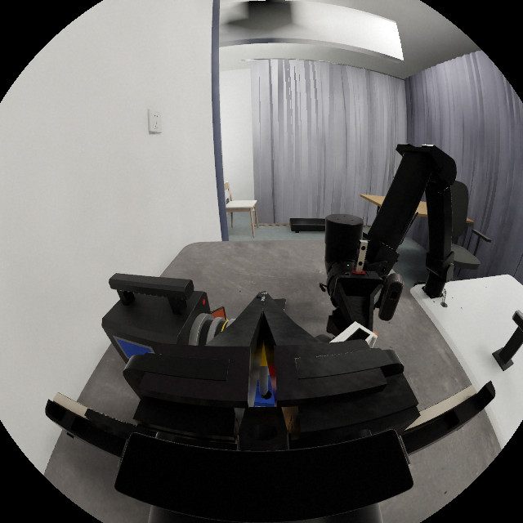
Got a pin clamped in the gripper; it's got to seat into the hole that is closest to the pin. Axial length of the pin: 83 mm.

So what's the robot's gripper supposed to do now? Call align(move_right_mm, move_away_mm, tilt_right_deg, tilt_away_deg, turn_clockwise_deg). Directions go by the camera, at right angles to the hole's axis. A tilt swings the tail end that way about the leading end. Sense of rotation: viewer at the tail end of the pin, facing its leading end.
align(2.4, -0.8, -1, -2, 0)
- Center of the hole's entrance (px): (266, 394)
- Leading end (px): (263, 393)
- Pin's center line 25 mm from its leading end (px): (263, 378)
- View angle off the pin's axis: 28.7°
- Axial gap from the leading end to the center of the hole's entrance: 1.0 mm
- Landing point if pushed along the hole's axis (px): (263, 394)
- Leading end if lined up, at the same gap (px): (266, 394)
